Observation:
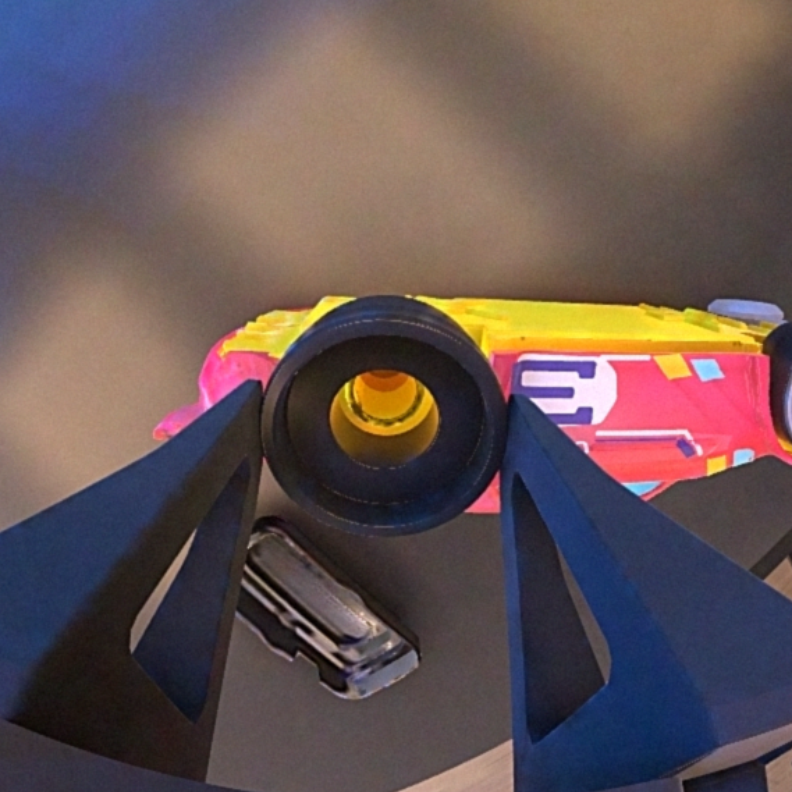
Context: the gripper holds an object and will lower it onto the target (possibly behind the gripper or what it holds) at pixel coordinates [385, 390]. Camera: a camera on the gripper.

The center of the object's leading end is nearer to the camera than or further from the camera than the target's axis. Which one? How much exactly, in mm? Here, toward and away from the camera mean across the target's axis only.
nearer, 4.7 mm

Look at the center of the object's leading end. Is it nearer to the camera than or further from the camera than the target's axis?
nearer

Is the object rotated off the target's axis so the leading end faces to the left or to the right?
right

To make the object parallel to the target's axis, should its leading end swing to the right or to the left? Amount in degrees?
left, 2 degrees

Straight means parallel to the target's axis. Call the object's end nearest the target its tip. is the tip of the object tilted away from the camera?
no
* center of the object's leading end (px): (385, 391)
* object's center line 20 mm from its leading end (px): (383, 431)
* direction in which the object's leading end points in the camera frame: [0.05, -0.16, 0.99]
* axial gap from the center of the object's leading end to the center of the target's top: 16.7 mm
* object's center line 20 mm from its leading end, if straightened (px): (386, 421)
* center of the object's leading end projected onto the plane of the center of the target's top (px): (385, 373)
